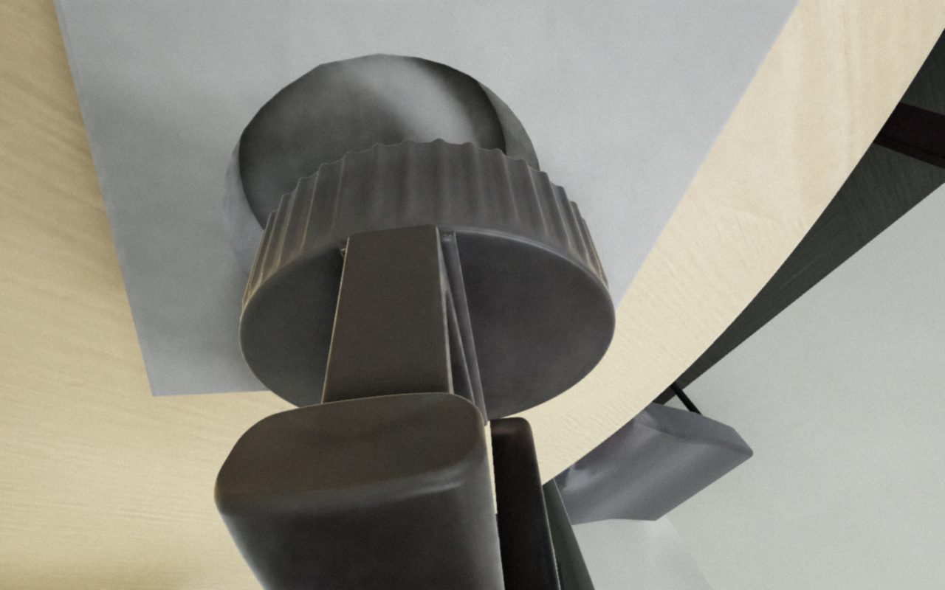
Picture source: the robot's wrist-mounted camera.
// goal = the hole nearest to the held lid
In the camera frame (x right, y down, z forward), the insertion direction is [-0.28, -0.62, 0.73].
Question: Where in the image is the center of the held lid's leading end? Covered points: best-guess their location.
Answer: (432, 280)

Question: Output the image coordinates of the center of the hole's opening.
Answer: (399, 228)

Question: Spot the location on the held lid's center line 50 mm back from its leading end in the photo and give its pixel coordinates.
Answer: (446, 539)

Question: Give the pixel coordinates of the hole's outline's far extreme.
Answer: (435, 330)

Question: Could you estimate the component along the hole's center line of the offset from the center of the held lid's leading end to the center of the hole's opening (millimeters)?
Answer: 13.3 mm

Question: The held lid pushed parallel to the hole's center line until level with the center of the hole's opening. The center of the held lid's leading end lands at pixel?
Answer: (421, 247)

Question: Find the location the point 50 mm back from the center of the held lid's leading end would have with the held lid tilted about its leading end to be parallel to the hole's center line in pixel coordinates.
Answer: (513, 503)

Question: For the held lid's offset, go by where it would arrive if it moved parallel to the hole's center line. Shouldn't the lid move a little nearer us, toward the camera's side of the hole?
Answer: Yes

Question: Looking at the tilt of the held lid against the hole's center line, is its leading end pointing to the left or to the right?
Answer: right

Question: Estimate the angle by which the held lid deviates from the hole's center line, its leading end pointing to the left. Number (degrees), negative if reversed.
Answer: -12

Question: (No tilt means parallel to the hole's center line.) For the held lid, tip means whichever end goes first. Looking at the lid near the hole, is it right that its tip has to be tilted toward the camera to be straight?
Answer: No
